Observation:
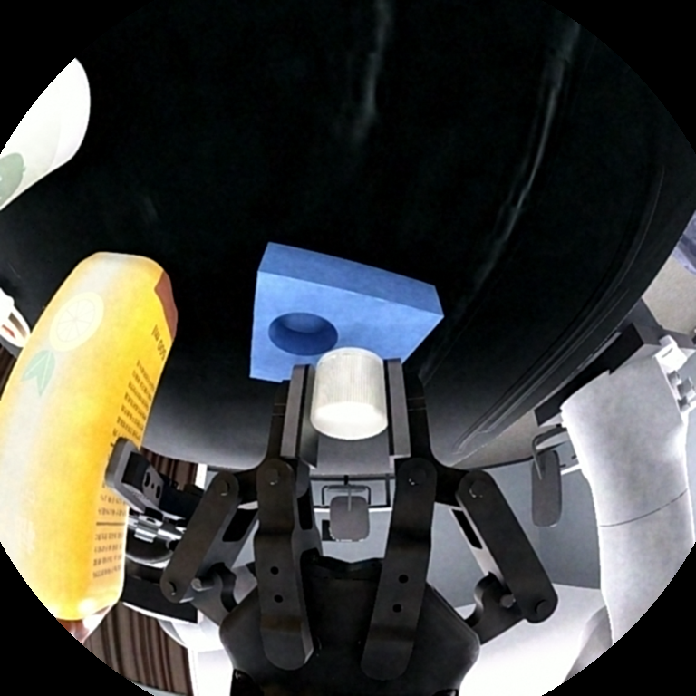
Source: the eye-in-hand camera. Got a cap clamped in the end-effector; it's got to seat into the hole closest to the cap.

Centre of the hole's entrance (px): (302, 336)
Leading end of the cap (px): (351, 370)
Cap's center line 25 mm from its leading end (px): (349, 424)
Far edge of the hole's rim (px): (304, 355)
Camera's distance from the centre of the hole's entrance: 12.6 cm
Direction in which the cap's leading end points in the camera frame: [0.03, -0.73, 0.68]
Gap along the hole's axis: 17 mm
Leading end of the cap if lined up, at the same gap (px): (299, 368)
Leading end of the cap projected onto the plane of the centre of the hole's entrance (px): (350, 338)
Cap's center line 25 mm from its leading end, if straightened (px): (351, 427)

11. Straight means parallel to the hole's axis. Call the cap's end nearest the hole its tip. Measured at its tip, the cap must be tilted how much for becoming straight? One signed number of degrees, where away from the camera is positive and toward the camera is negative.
-7°

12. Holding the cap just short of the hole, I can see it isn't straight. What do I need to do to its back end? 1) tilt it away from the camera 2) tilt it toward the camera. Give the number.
1

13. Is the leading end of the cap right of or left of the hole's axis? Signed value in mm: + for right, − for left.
22

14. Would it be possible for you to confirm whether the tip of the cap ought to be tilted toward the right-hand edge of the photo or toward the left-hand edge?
It ought to be tilted toward the left-hand edge.
